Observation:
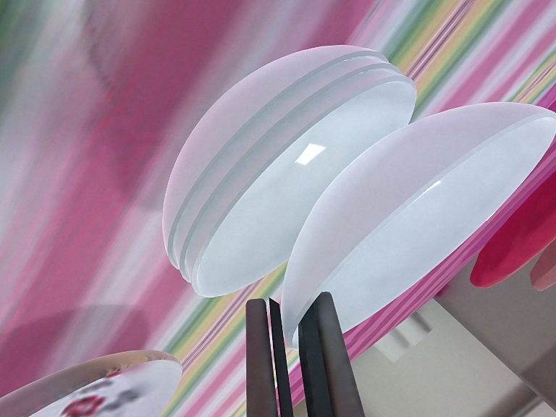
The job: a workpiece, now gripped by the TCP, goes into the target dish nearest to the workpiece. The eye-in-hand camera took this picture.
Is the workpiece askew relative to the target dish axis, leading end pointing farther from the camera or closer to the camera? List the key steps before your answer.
Leading end at (370, 183)
10 mm back along its center line: (397, 213)
If it were straight, that would be at (399, 212)
The difference has a component of 0.5 px closer to the camera
At about 0.73 px/mm, that's 0.5 / 0.73 = 0.7 mm
Its rear end leans asin(0.7 / 10) = 4° that way, so its leading end points farther from the camera
Answer: Farther
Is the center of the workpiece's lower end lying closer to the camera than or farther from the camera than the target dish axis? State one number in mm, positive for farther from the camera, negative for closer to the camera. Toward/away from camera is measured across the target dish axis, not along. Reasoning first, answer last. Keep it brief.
Leading end at (370, 183), target dish at (310, 195)
Gap along the axis ≈ 11.6 mm
Pushed straight in, it lands at (337, 151)
Its miss has a component of 12.3 px closer to the camera
Scale that way ≈ 1.14 px/mm
Offset = 12.3 / 1.14 = 10.8 mm
Answer: -10.8
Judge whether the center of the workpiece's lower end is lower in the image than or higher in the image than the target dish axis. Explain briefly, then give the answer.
Leading end at (370, 183), target dish at (310, 195)
Gap along the axis ≈ 11.6 mm
Pushed straight in, it lands at (337, 151)
Its miss has a component of 50.1 px up in the image
Scale that way ≈ 3.92 px/mm
Offset = 50.1 / 3.92 = 12.8 mm
Answer: Higher
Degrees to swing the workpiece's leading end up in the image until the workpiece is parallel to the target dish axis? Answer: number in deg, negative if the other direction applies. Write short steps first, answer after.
Leading end at (370, 183)
10 mm back along its center line: (397, 213)
If it were straight, that would be at (399, 212)
The difference has a component of 2.6 px down in the image
At about 4.28 px/mm, that's 2.6 / 4.28 = 0.6 mm
Its rear end leans asin(0.6 / 10) = 3° that way, so its leading end points up in the image
Answer: -3
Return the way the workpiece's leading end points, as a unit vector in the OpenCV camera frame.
[-0.59, -0.72, 0.36]
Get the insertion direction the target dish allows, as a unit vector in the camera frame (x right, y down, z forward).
[-0.66, -0.69, 0.30]
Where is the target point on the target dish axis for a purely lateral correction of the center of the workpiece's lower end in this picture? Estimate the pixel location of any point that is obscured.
(340, 226)
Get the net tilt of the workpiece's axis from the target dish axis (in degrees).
5 degrees
